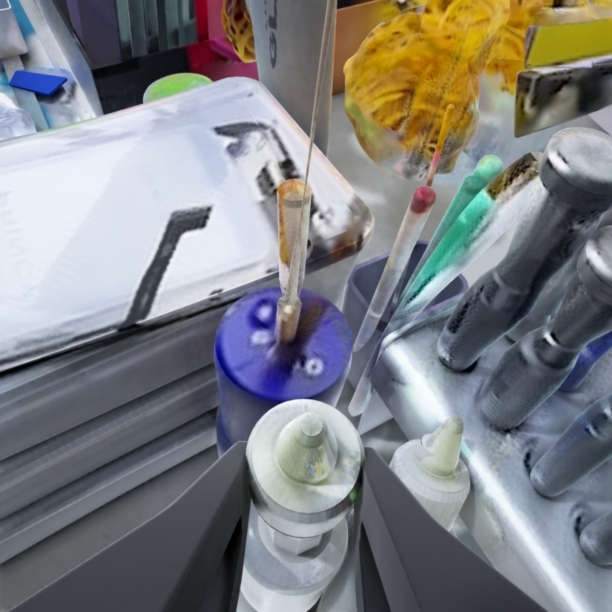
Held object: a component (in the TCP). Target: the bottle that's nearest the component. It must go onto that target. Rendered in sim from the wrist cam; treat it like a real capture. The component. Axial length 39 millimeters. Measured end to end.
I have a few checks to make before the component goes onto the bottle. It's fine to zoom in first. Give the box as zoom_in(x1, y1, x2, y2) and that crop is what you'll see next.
zoom_in(120, 322, 410, 612)
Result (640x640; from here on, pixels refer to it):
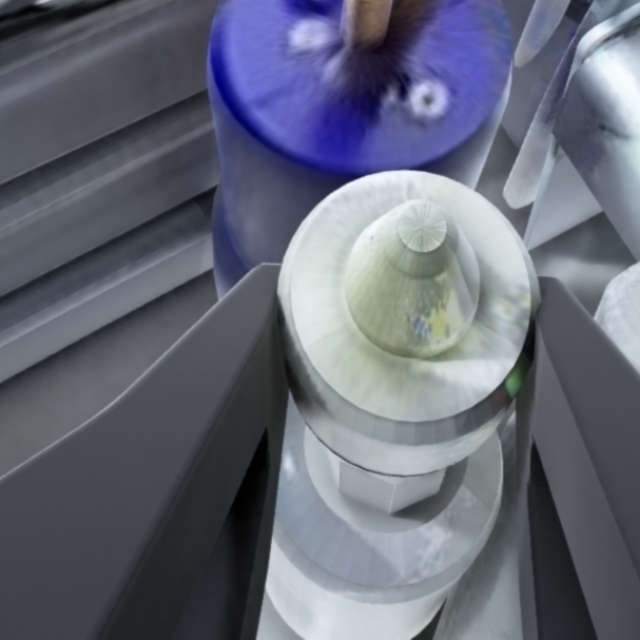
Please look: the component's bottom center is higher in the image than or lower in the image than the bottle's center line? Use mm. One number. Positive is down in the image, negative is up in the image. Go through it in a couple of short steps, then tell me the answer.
Bottom at (399, 353), bottle at (394, 405)
Gap along the axis ≈ 33.1 mm
Pushed straight on, it lands at (385, 436)
Its miss has a component of 31.3 px down in the image
Scale that way ≈ 8.59 px/mm
Offset = 31.3 / 8.59 = 3.6 mm
Final answer: +3.6
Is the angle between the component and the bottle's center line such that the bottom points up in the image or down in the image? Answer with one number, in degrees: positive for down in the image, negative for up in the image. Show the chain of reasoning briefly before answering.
Bottom at (399, 353)
30 mm back along its center line: (408, 259)
If it were straight, that would be at (418, 237)
The difference has a component of 21.8 px down in the image
At about 12.5 px/mm, that's 21.8 / 12.5 = 1.7 mm
Its top leans asin(1.7 / 30) = 3° that way, so its bottom points up in the image
Final answer: -3
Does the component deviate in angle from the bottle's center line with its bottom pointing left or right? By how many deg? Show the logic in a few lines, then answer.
Bottom at (399, 353)
30 mm back along its center line: (408, 259)
If it were straight, that would be at (418, 237)
The difference has a component of 10.1 px left
At about 13.03 px/mm, that's 10.1 / 13.03 = 0.8 mm
Its top leans asin(0.8 / 30) = 2° that way, so its bottom points right
Final answer: Right, 2 deg
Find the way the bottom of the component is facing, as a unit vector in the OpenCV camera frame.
[-0.03, 0.51, 0.86]
